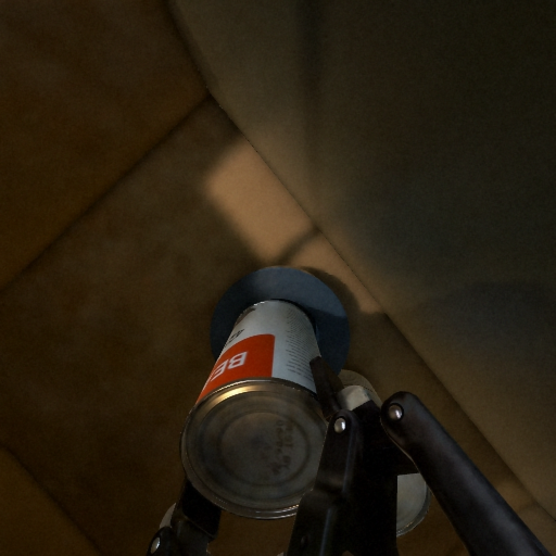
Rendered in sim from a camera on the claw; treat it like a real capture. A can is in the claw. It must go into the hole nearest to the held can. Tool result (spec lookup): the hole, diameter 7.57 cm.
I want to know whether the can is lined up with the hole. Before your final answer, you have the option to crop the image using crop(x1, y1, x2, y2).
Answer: crop(140, 240, 410, 510)
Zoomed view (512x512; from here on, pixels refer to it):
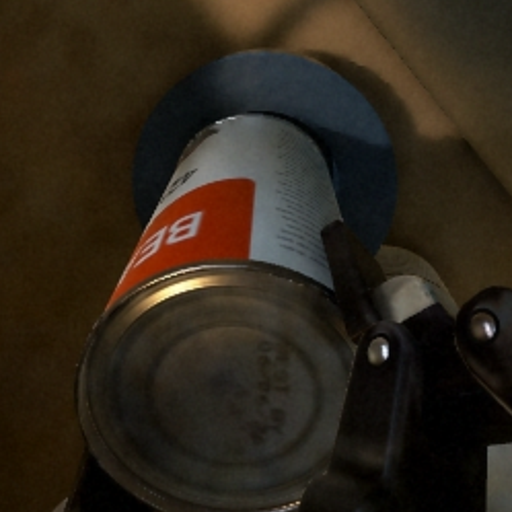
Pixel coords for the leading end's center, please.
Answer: [252, 188]
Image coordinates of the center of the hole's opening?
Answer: [262, 185]
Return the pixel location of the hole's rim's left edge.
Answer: [188, 171]
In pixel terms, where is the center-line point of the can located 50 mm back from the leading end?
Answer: [247, 250]
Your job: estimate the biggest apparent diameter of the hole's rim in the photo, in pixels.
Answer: 152 px
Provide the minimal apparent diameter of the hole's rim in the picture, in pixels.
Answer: 146 px
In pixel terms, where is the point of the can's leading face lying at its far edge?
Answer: [239, 257]
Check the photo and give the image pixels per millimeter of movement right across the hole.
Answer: 2.0
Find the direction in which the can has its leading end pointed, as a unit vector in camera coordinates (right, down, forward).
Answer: [0.02, -0.20, 0.98]
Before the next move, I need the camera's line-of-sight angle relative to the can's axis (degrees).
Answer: 27 degrees
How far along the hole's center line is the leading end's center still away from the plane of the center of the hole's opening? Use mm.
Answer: Unclear from this far: roughly 1 to 25 mm. A closer look would settle it.
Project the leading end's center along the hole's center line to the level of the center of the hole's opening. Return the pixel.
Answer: [254, 181]
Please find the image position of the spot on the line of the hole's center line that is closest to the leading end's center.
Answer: [261, 192]
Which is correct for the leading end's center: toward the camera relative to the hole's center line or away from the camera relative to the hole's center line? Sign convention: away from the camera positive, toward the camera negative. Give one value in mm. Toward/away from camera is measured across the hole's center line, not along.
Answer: -1
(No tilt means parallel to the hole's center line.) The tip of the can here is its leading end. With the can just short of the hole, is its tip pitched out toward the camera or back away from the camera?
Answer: Out toward the camera
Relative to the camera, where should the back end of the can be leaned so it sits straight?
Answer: Toward the camera
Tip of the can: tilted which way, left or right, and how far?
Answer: 3° to the left
